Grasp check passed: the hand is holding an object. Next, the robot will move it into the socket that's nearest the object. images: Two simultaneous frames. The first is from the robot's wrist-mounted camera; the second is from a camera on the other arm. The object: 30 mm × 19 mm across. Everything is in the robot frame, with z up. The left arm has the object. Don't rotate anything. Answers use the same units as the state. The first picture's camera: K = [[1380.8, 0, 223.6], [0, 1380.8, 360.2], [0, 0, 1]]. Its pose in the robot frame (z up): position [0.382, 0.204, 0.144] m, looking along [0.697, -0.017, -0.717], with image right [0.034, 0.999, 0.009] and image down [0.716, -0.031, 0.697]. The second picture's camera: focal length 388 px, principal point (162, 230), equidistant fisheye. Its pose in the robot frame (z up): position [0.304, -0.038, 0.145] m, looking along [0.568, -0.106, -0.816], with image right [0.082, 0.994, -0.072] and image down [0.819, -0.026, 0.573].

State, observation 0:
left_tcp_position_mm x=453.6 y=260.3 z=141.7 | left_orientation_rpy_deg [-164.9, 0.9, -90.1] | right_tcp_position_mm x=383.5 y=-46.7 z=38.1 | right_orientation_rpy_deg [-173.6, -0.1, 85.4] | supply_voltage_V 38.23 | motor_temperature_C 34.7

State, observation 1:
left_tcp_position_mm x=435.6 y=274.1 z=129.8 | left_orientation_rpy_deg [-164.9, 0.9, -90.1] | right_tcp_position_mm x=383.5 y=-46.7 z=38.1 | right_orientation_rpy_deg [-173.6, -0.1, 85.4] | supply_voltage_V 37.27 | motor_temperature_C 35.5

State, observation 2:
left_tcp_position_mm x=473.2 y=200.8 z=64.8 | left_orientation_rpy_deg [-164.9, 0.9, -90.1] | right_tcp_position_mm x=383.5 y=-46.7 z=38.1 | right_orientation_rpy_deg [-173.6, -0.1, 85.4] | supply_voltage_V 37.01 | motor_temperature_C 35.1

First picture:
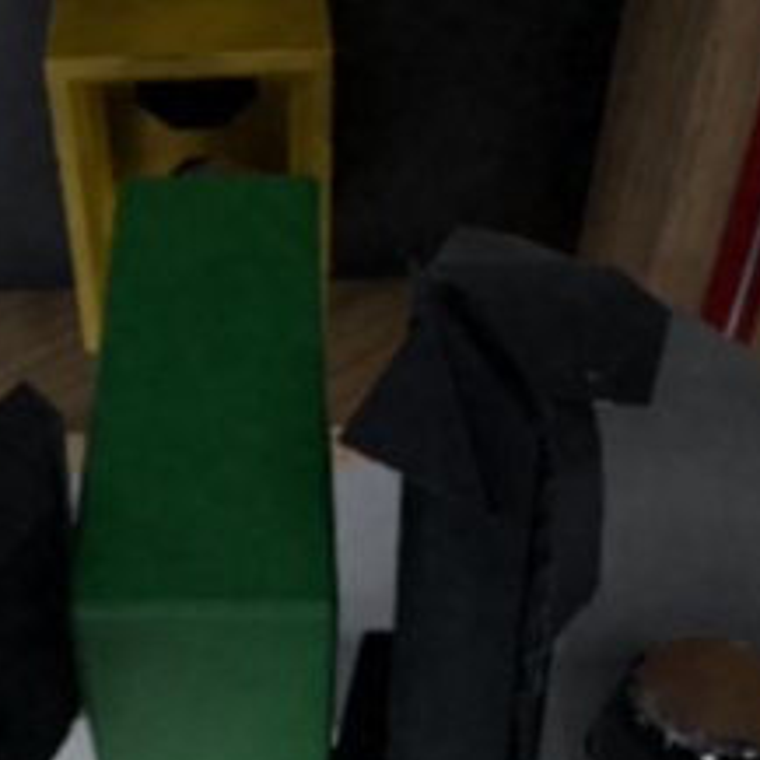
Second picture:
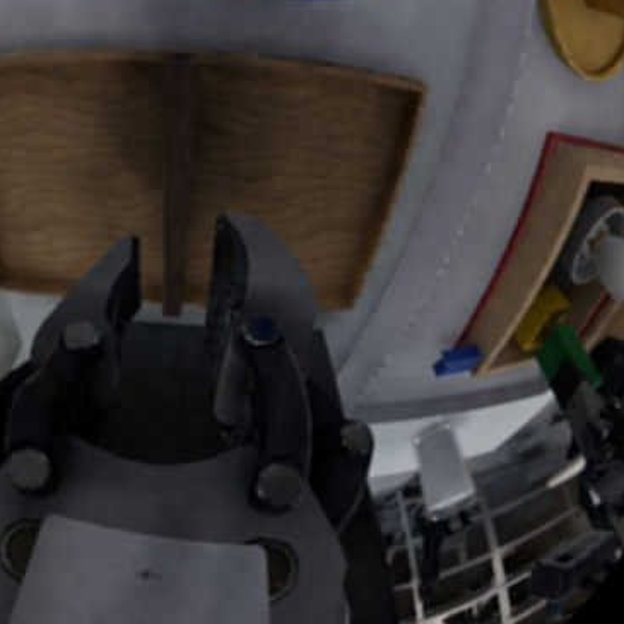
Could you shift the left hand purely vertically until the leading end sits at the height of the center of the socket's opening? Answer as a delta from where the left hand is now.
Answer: x=0.0 y=0.0 z=-0.9
